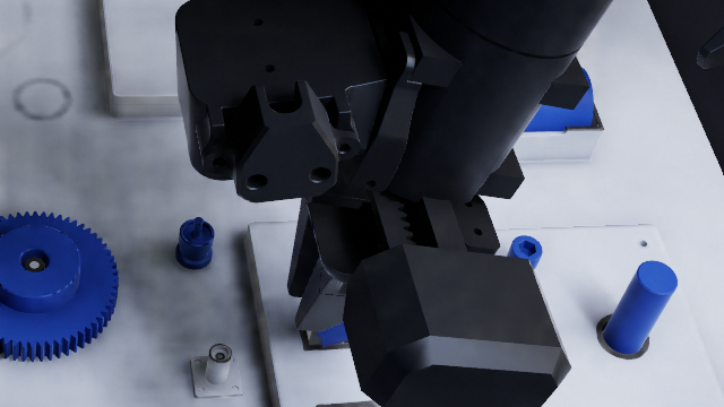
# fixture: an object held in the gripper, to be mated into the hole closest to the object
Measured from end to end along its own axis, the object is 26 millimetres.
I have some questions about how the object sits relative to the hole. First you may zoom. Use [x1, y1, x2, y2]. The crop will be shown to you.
[270, 280, 390, 400]
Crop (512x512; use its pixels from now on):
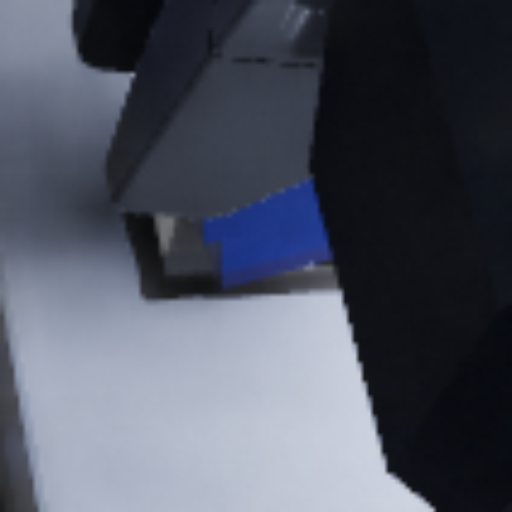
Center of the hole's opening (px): (258, 222)
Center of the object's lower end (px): (296, 230)
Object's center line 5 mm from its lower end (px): (296, 196)
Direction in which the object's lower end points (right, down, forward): [-0.01, 0.65, 0.76]
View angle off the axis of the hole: 36°
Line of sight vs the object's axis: 36°
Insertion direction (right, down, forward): [-0.18, 0.63, 0.76]
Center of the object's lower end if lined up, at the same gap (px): (263, 203)
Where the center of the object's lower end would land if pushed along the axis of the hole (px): (290, 248)

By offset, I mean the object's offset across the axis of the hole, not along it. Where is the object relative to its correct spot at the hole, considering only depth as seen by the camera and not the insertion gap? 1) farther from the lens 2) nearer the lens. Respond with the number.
2

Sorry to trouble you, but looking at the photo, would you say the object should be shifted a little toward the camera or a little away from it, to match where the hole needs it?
away

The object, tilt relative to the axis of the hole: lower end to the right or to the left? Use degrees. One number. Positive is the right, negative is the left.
+10

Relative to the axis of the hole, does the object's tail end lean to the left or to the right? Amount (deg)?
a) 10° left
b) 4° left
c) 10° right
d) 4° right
a
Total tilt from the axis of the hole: 10°
